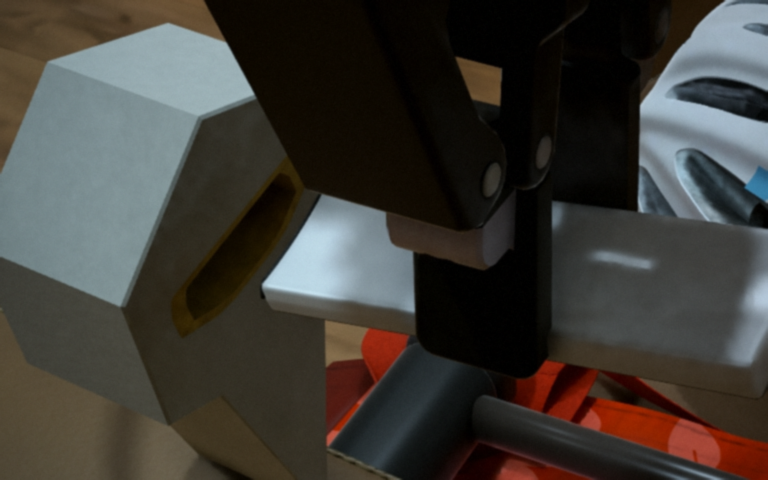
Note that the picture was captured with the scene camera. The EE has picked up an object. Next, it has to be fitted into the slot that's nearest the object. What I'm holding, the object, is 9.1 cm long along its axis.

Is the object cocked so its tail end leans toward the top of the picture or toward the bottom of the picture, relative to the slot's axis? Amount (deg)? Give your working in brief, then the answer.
Leading end at (302, 240)
50 mm back along its center line: (556, 281)
If it were straight, that would be at (549, 335)
The difference has a component of 52.7 px toward the top of the picture
At about 6.05 px/mm, that's 52.7 / 6.05 = 8.7 mm
Its tail end leans asin(8.7 / 50) = 10° that way, so its leading end points toward the bottom of the picture
Final answer: up, 10 degrees

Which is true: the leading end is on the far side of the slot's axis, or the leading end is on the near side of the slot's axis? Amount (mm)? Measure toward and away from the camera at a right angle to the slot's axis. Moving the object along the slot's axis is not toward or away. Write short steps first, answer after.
Leading end at (302, 240), slot at (243, 249)
Gap along the axis ≈ 22.4 mm
Pushed straight in, it lands at (200, 201)
Its miss has a component of 56.9 px to the near side
Scale that way ≈ 2.75 px/mm
Offset = 56.9 / 2.75 = 20.7 mm
Final answer: near side, 20.7 mm

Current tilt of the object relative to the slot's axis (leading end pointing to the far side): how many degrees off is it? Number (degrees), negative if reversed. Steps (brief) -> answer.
If it were straight, the object would be seen about 62° from end-on
It's seen about 58° from end-on
Its tail end leans 62 - 58 = 4° to the near side, so its leading end points to the far side
Final answer: 4
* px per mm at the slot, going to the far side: 2.6
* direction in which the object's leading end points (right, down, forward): [-0.86, -0.13, 0.50]
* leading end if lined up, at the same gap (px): (341, 287)
